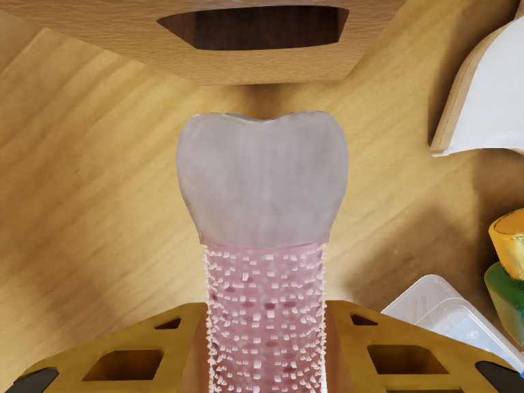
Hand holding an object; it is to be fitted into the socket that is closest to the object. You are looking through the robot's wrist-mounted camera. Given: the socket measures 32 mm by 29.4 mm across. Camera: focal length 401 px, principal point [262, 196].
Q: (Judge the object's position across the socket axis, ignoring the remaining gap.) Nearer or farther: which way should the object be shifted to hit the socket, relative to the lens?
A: Nearer
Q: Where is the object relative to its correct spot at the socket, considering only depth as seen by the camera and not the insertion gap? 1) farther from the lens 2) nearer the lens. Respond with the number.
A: 1
